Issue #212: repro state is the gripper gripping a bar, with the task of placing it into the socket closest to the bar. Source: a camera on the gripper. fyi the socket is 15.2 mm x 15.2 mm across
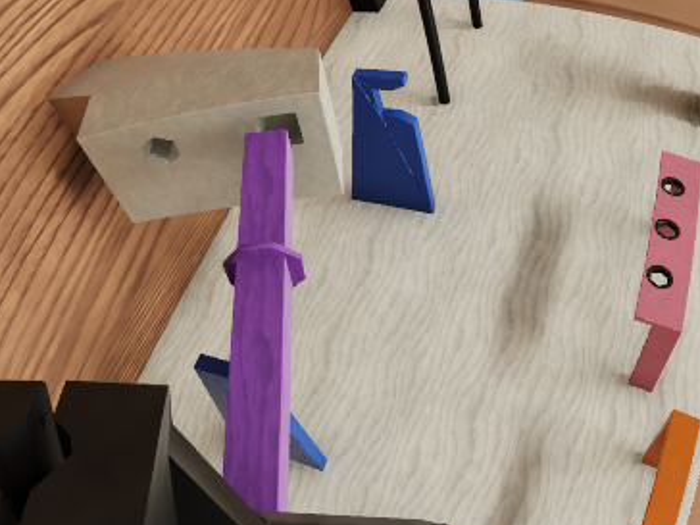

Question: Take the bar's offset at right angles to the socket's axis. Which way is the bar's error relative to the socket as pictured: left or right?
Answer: Left
